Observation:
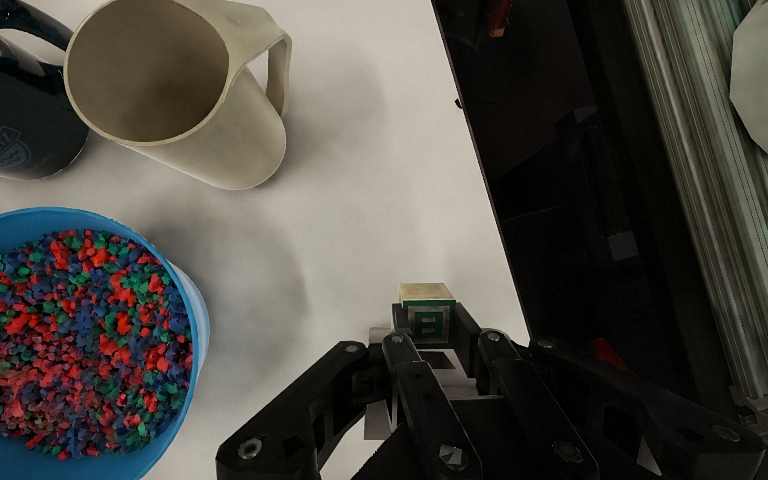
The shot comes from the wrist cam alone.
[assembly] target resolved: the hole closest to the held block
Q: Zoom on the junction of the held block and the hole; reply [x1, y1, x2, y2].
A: [360, 290, 480, 410]
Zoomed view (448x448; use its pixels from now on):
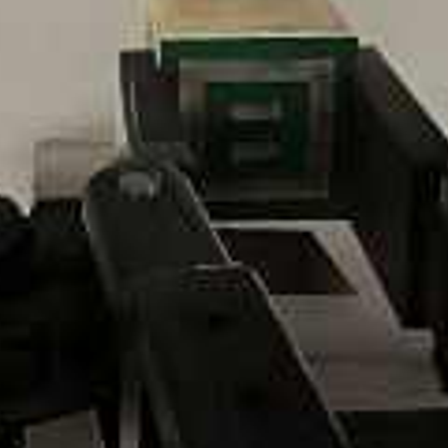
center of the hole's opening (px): x=236, y=258
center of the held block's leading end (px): x=237, y=172
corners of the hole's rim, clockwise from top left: x=131, y=225, x=310, y=229, x=360, y=296, x=146, y=292
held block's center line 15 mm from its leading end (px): x=240, y=83
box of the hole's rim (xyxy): [131, 225, 360, 296]
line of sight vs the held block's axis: 61°
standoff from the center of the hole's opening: 11.0 mm
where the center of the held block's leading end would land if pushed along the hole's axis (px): x=236, y=243
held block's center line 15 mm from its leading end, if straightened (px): x=239, y=75
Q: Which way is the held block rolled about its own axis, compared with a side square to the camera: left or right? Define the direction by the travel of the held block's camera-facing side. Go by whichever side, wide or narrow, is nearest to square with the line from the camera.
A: right
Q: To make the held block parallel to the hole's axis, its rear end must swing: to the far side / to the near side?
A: far side
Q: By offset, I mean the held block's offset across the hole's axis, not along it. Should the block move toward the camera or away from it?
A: toward
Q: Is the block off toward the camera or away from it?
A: away
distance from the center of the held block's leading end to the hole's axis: 6.9 mm
